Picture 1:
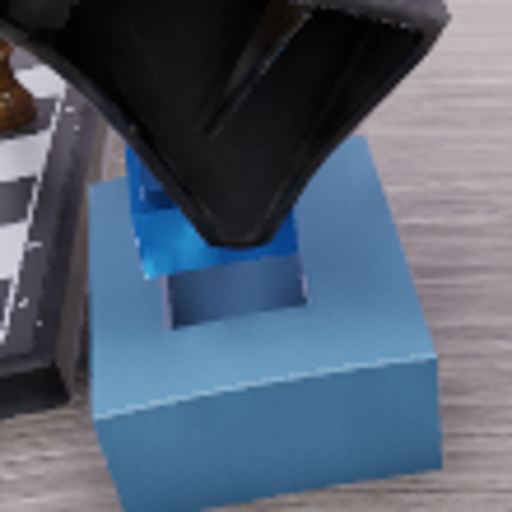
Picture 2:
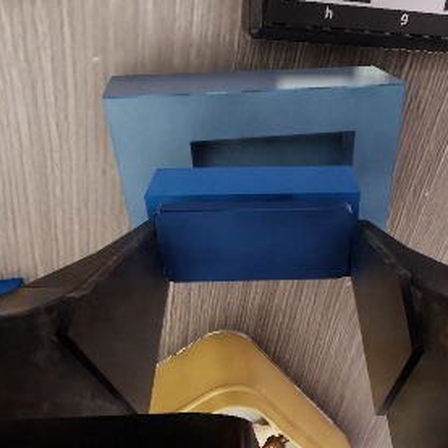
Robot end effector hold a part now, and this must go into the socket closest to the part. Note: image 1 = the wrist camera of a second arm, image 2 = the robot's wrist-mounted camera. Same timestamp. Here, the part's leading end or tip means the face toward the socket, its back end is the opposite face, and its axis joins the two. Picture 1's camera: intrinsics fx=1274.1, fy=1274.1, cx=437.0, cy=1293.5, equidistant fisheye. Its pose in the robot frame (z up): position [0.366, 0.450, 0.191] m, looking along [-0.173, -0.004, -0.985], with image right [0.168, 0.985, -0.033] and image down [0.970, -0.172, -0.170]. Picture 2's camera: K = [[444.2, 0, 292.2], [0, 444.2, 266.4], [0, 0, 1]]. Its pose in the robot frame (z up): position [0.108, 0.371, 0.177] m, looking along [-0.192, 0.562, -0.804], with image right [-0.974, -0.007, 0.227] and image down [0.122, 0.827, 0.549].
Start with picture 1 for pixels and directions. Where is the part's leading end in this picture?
[207, 177]
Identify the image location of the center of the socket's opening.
[226, 247]
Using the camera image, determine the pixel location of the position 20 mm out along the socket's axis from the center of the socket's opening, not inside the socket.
[214, 183]
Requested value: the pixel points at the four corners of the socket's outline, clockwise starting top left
[154, 201], [282, 177], [310, 304], [163, 331]
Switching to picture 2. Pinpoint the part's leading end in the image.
[256, 209]
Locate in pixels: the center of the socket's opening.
[276, 176]
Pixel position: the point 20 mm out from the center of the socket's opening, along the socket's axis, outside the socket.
[286, 196]
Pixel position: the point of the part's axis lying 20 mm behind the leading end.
[255, 240]
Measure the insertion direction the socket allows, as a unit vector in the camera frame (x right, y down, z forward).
[-0.23, -0.55, 0.80]
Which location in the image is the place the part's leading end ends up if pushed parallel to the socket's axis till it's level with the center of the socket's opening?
[245, 177]
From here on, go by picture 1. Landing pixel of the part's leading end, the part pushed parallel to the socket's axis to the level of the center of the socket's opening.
[227, 273]
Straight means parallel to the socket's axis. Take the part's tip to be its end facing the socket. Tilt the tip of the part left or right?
Right
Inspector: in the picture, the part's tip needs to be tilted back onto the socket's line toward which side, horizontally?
Right
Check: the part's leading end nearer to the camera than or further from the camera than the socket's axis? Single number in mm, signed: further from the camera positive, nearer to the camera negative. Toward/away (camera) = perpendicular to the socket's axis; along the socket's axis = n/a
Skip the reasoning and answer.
-13
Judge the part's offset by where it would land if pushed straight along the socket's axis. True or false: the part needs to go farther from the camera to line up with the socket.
True
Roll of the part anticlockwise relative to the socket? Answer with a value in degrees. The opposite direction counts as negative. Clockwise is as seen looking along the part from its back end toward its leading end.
0
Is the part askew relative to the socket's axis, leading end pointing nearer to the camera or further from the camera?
Further
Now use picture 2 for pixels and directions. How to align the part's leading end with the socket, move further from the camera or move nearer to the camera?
Further
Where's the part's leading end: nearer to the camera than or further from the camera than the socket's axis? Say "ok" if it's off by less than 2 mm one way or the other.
Nearer
